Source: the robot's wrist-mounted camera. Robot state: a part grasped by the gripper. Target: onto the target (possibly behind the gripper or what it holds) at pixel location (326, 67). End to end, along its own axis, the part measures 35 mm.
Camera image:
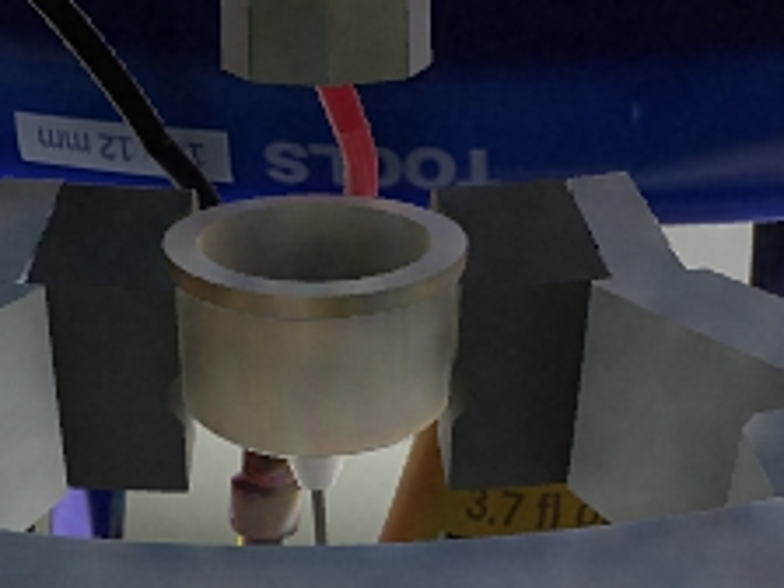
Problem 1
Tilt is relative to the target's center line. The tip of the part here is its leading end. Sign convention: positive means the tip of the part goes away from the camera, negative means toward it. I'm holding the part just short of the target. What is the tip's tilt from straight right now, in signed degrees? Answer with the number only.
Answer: -2
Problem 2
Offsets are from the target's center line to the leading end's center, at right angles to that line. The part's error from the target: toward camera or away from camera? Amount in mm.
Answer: Toward camera, 3.0 mm.
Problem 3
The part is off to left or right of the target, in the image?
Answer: Left
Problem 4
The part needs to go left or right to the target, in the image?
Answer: Right
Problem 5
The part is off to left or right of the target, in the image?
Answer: Left
